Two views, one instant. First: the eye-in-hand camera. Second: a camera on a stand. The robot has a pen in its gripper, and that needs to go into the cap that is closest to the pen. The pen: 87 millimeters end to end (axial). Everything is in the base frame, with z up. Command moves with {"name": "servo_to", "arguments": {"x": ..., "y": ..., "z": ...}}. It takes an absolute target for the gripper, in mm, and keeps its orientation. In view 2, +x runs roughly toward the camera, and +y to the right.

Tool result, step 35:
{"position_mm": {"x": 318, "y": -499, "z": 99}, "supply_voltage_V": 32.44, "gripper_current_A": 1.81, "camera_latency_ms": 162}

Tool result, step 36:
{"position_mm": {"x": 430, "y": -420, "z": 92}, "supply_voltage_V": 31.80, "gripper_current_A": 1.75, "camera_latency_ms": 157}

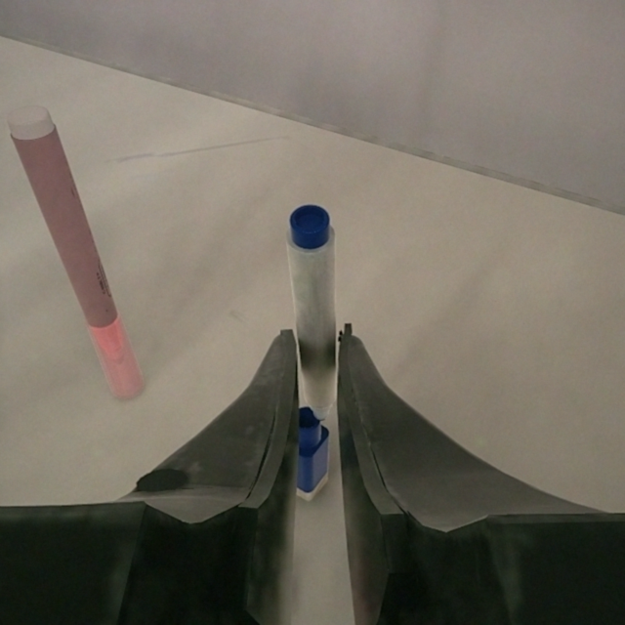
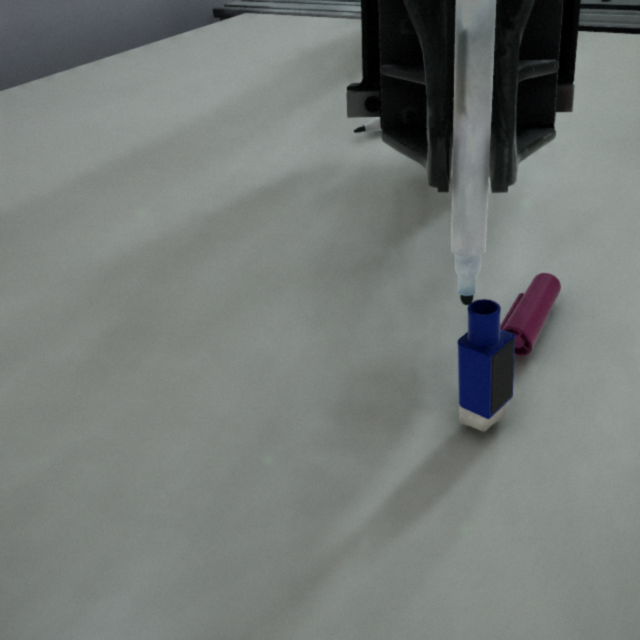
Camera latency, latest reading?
157 ms
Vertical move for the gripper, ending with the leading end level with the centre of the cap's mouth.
{"name": "servo_to", "arguments": {"x": 430, "y": -420, "z": 91}}
